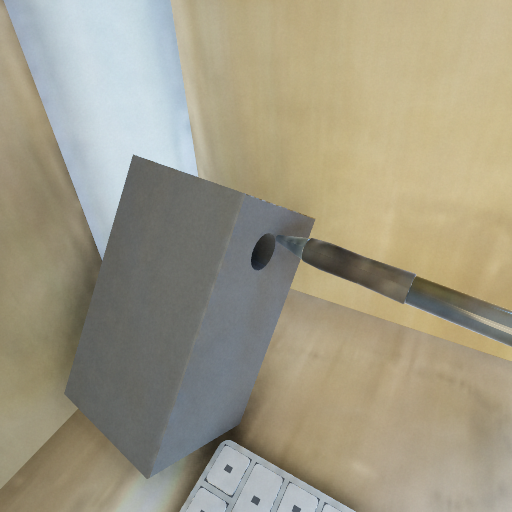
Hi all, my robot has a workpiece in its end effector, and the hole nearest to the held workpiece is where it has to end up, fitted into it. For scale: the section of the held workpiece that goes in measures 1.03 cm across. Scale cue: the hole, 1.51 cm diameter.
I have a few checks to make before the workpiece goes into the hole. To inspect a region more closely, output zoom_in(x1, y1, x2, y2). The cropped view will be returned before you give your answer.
zoom_in(180, 140, 360, 320)
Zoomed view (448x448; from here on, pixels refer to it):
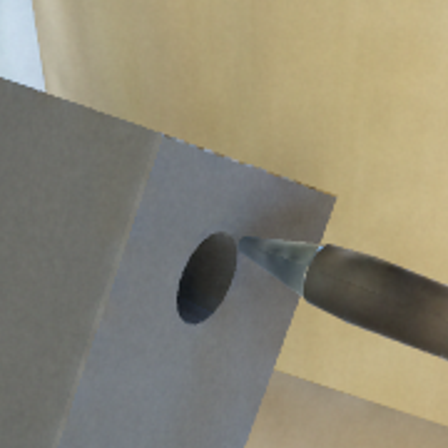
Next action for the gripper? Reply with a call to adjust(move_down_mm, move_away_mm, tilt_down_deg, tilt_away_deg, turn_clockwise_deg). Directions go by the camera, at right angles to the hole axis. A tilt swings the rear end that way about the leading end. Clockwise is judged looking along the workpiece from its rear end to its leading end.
adjust(6.9, -1.6, 1, -5, 0)
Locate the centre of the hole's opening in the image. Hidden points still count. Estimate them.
(208, 278)
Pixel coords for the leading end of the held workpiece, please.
(241, 243)
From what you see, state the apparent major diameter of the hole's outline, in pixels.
100 px
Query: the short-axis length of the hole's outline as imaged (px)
49 px
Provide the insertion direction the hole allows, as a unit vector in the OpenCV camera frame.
[-0.79, -0.36, 0.50]
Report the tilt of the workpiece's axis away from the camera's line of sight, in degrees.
66 degrees
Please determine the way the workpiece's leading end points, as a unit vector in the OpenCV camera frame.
[-0.83, -0.35, 0.43]
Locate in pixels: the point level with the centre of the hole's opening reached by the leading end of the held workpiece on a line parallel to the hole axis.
(230, 238)
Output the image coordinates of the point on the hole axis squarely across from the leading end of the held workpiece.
(218, 283)
